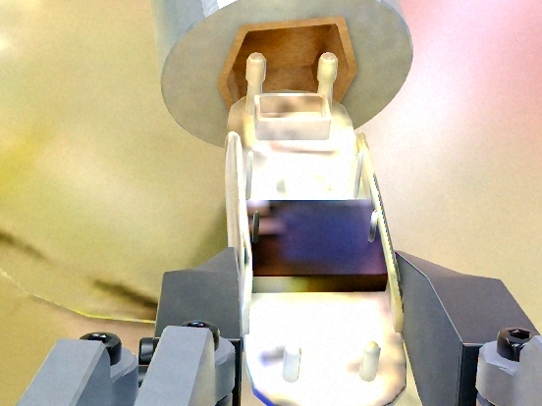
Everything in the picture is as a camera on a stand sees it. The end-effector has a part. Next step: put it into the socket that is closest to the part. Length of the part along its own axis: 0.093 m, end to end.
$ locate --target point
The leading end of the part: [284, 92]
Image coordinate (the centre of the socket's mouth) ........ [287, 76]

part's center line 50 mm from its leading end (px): [307, 239]
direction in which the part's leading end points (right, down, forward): [-0.03, -0.61, 0.79]
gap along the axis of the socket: 3.5 mm
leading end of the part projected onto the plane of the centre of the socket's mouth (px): [282, 81]
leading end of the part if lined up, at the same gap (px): [290, 87]
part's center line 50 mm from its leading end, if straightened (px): [324, 274]

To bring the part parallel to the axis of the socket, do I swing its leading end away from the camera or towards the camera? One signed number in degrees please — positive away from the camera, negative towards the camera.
-14

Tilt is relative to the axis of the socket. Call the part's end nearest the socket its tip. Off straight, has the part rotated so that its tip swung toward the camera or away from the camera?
Away from the camera

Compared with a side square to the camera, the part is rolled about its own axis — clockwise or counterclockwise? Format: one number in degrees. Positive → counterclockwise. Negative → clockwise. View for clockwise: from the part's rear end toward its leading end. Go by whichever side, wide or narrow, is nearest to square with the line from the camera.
-11

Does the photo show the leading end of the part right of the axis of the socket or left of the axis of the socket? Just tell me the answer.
left

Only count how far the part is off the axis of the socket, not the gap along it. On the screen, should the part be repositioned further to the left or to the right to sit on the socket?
It should be repositioned further to the right.

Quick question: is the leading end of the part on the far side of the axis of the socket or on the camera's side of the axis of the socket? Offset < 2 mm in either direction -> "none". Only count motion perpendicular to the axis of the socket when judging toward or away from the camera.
none

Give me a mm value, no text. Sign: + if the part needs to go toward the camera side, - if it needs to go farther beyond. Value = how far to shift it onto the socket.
1.2

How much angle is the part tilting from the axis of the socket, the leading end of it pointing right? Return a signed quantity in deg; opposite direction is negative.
+2

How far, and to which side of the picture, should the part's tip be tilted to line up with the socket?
2° to the left
